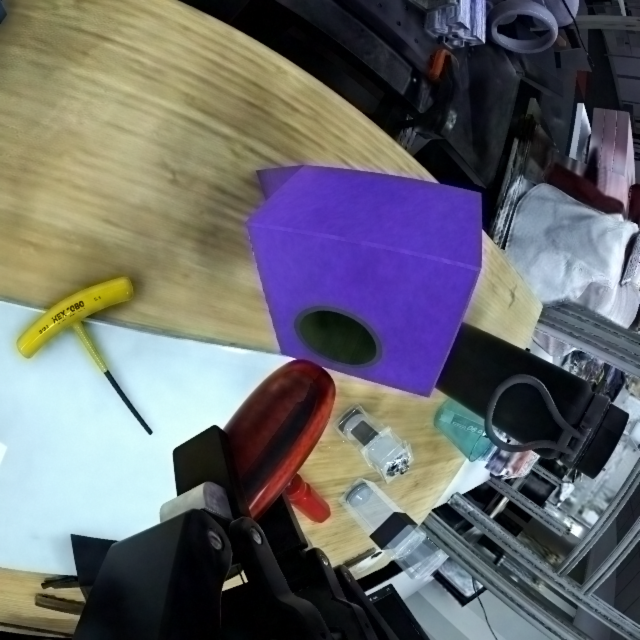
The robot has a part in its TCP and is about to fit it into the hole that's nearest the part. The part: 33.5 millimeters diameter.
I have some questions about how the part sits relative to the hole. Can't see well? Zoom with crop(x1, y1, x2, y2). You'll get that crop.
crop(150, 270, 430, 550)
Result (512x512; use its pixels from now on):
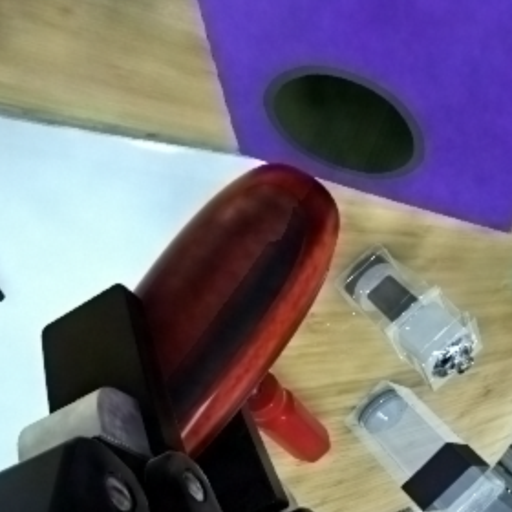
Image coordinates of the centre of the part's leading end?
(306, 183)
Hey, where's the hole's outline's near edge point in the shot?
(362, 85)
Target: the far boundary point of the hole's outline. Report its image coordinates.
(326, 161)
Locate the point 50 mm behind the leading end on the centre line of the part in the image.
(179, 359)
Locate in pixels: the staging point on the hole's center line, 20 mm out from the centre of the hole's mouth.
(310, 196)
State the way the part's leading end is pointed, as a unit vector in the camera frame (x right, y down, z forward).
[0.53, -0.67, 0.52]
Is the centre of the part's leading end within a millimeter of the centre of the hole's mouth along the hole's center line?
no
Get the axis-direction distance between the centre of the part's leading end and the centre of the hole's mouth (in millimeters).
14.5 mm
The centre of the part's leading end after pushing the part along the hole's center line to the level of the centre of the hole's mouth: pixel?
(329, 136)
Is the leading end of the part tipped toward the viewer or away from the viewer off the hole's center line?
toward
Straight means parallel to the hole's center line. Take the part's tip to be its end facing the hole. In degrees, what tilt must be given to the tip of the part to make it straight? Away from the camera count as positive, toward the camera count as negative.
+3°
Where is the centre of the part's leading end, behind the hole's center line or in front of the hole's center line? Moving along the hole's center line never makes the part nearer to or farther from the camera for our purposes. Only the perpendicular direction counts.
behind
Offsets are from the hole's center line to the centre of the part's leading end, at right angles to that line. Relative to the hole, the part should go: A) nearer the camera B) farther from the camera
A
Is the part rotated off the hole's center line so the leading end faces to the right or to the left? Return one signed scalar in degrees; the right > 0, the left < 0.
9
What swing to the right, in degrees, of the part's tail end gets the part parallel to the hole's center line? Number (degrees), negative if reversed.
9
